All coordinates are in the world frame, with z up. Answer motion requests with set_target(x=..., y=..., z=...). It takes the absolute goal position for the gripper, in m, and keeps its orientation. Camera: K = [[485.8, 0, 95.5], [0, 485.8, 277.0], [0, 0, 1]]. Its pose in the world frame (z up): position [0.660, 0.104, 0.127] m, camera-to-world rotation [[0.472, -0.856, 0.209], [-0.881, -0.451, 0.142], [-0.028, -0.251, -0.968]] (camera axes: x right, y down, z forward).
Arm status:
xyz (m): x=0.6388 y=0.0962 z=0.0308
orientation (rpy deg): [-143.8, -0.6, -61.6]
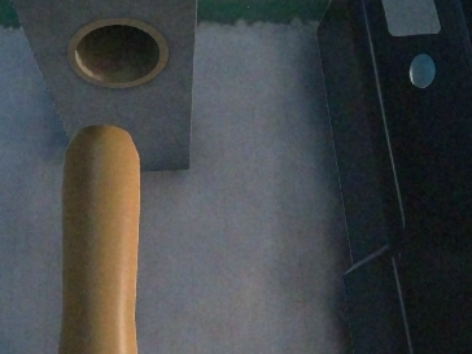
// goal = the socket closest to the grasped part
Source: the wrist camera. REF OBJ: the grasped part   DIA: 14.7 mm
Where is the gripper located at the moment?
x=0.6388 y=0.0962 z=0.0308
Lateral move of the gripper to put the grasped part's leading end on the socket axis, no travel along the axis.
set_target(x=0.6400, y=0.0938, z=0.0371)
